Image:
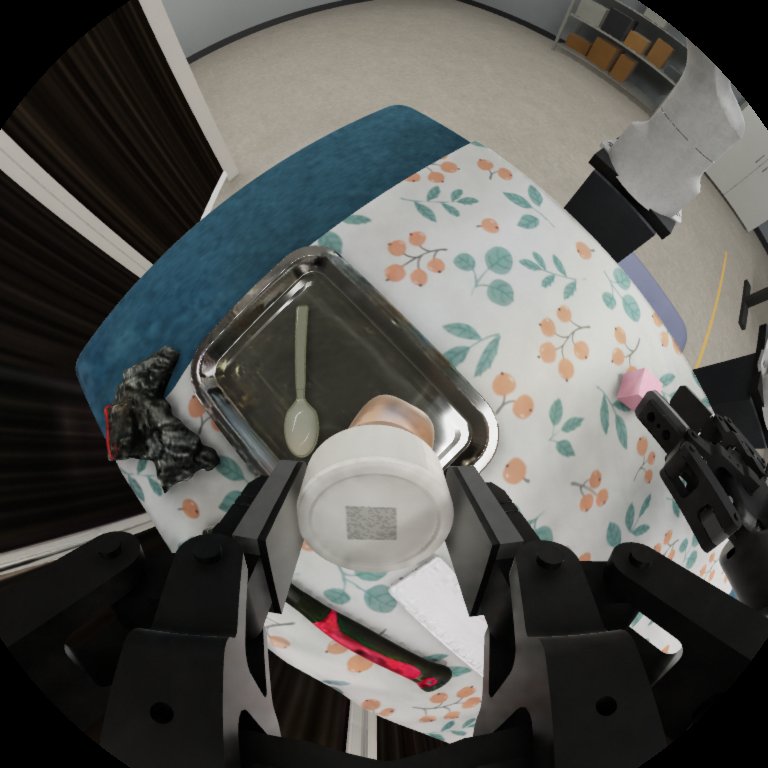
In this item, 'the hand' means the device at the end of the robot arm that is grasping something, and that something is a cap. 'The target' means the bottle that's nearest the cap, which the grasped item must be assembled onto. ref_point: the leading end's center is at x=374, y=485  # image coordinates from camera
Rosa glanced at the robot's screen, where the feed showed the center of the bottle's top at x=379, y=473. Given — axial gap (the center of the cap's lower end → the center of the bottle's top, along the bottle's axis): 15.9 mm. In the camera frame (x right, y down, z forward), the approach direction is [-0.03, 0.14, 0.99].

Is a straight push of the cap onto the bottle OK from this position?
Not yet. Tilt the cap's back end 27° toward the top of the picture, pivoting on its leading end. Move the cap 1.7 mm to the right and 1.6 mm toward the top of the picture. Then guide it straight on.

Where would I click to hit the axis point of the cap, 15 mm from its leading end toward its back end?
x=374, y=519

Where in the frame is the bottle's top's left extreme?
x=326, y=472

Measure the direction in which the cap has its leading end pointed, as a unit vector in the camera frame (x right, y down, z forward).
[-0.03, -0.32, 0.95]

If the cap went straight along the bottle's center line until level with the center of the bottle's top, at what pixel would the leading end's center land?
x=374, y=477
